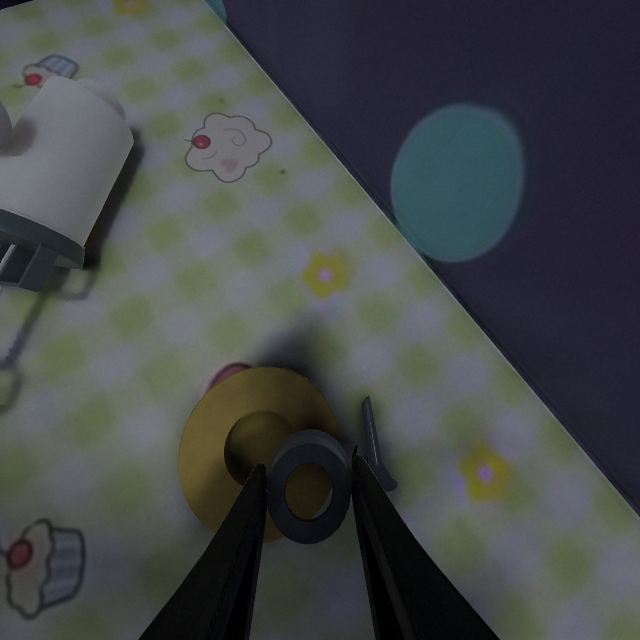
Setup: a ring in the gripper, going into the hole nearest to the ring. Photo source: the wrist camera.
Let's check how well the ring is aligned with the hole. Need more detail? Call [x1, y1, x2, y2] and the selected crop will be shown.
[170, 300, 470, 600]
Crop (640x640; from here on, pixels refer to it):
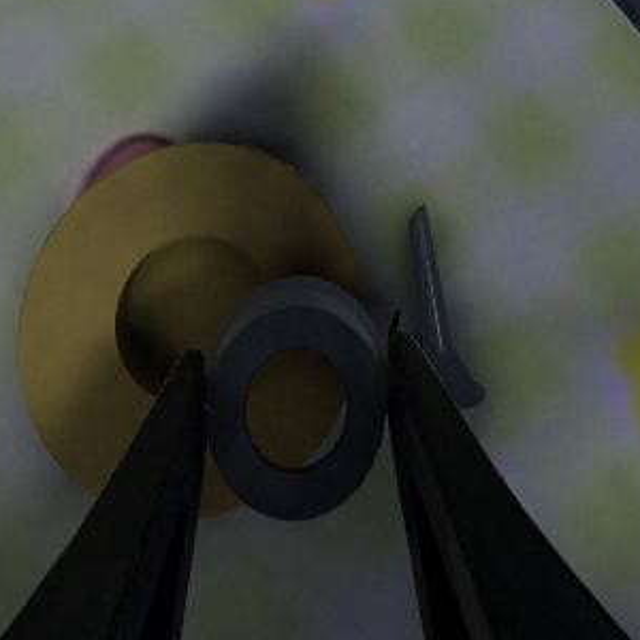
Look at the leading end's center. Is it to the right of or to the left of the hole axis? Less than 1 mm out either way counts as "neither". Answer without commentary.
right
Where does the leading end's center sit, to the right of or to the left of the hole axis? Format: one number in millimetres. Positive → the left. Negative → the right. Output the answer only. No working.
-25.3
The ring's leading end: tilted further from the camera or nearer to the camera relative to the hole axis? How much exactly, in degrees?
further, 5°
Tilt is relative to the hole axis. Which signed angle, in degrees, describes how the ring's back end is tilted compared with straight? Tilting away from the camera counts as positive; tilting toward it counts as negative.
-5°
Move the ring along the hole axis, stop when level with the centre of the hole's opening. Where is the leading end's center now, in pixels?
(296, 335)
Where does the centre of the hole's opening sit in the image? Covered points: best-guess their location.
(194, 316)
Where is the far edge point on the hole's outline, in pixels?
(168, 402)
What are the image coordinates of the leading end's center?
(297, 375)
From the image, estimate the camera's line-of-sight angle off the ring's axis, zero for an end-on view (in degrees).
17°
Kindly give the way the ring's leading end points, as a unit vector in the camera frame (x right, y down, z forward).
[-0.04, 0.32, 0.95]
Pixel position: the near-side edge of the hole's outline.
(217, 236)
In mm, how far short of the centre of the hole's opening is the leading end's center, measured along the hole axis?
20.6 mm
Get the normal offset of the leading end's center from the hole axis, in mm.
25.4 mm
